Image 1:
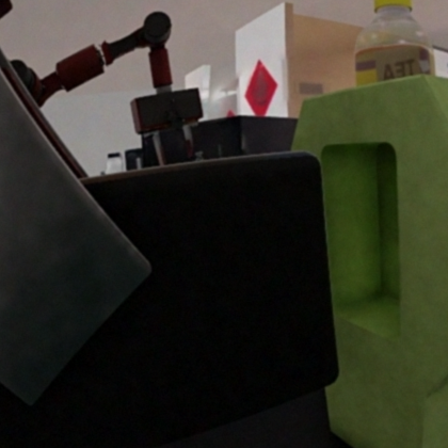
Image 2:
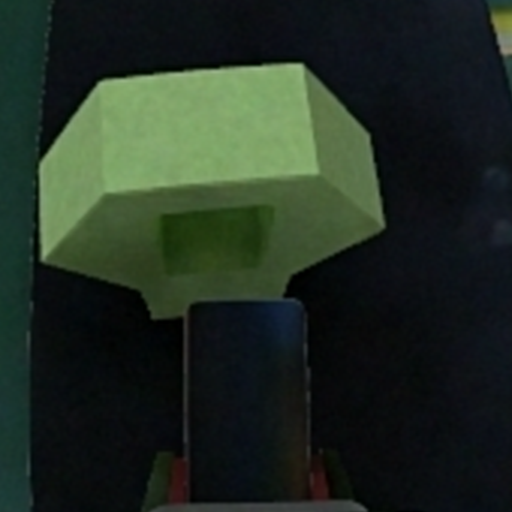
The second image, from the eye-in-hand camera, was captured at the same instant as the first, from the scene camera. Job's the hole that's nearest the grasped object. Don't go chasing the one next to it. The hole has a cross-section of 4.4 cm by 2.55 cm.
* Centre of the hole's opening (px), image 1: (358, 240)
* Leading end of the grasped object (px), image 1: (303, 263)
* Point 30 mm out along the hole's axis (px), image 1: (236, 271)
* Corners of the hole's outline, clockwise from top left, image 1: (320, 145), (395, 141), (400, 345), (331, 313)
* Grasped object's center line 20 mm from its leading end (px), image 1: (202, 287)
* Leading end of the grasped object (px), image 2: (243, 319)
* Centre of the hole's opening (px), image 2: (214, 244)
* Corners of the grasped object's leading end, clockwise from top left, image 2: (185, 297), (304, 295), (289, 337), (196, 338)
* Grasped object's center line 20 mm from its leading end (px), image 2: (245, 409)
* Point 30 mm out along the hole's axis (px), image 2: (227, 374)
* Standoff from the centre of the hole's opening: 18.1 mm
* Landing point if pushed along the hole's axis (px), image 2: (235, 242)
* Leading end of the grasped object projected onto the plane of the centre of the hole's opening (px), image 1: (373, 245)
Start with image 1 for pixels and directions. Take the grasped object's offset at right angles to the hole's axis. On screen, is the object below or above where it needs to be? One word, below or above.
below
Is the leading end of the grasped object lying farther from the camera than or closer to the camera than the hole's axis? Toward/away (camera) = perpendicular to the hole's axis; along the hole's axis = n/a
Closer
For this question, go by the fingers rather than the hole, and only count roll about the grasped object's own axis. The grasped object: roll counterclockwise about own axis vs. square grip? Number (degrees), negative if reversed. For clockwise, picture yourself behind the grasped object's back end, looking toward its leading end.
0
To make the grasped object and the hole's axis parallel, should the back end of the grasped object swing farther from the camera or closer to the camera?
Closer
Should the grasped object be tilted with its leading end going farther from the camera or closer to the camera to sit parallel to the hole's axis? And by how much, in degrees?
5° farther
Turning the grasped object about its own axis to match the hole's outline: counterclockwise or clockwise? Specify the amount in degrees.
1° clockwise
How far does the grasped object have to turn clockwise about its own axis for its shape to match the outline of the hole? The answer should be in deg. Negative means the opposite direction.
1
